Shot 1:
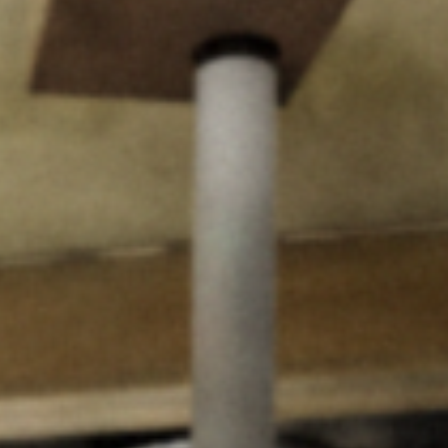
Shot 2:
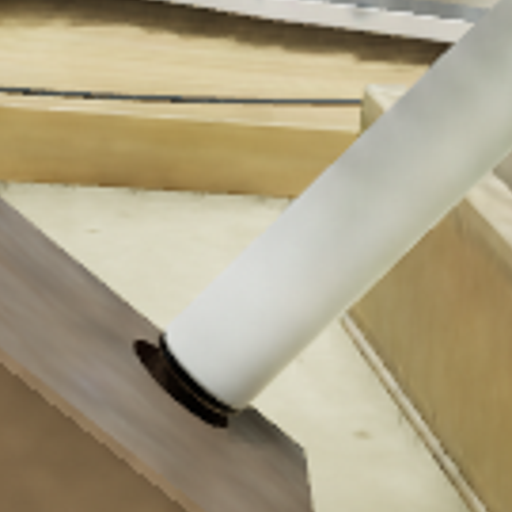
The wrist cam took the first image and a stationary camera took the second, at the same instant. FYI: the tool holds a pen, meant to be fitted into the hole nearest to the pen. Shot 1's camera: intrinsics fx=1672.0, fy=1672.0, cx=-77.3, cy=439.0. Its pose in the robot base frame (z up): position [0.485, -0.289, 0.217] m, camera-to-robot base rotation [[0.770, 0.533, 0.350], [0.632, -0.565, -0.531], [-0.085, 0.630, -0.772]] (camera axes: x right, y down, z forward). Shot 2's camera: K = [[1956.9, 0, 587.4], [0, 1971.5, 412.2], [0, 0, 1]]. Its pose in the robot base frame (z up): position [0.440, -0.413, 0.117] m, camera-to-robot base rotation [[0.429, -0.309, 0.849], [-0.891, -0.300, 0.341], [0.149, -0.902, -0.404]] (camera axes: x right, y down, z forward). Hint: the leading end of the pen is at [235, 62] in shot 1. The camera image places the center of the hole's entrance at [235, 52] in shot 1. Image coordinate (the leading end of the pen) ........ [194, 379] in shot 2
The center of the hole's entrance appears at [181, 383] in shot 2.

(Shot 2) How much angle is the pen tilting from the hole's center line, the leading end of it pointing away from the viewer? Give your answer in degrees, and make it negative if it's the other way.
0

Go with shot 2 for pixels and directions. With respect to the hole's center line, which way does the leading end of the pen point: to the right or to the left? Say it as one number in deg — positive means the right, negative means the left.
-2
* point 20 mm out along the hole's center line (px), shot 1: [237, 236]
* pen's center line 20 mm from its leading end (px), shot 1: [234, 248]
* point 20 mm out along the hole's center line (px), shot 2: [370, 184]
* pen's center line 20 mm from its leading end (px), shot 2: [390, 187]
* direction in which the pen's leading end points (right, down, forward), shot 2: [-0.73, 0.68, 0.12]
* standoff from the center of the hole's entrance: 0.8 mm
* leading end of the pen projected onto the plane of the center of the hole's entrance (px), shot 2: [186, 387]
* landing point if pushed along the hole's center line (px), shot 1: [235, 54]

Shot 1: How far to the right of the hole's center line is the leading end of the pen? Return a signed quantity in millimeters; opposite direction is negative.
0.0
